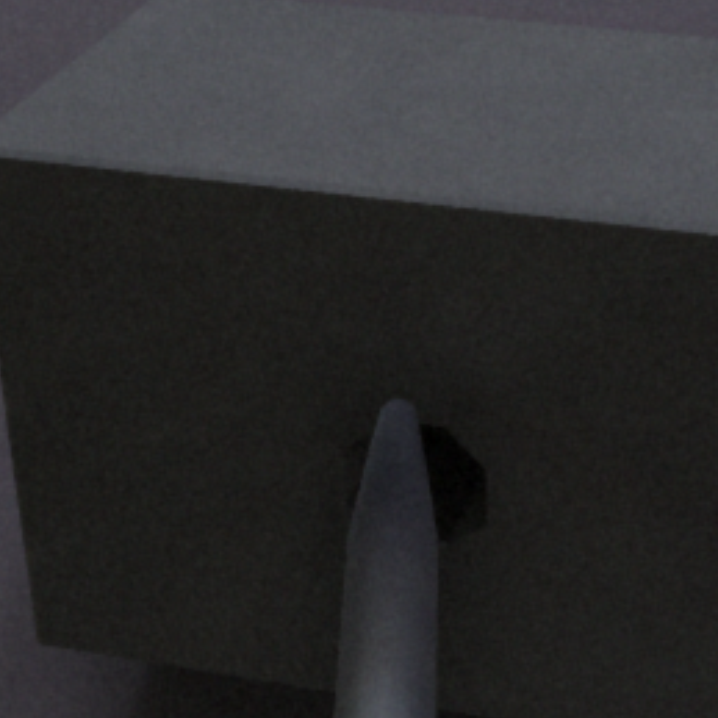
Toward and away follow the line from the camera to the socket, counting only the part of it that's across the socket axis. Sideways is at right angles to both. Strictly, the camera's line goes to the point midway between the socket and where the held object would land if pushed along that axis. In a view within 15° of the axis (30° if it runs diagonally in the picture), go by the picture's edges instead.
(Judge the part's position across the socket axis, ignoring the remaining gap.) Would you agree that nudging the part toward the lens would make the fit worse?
Yes
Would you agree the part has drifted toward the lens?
Yes
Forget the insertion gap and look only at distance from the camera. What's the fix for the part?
Move it away from the camera.
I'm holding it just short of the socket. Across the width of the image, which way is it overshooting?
To the left.
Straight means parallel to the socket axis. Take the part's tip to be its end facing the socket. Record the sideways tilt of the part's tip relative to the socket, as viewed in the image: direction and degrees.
Left, 15°
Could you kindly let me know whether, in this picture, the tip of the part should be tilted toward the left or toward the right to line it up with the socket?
The tip should be tilted toward the right.
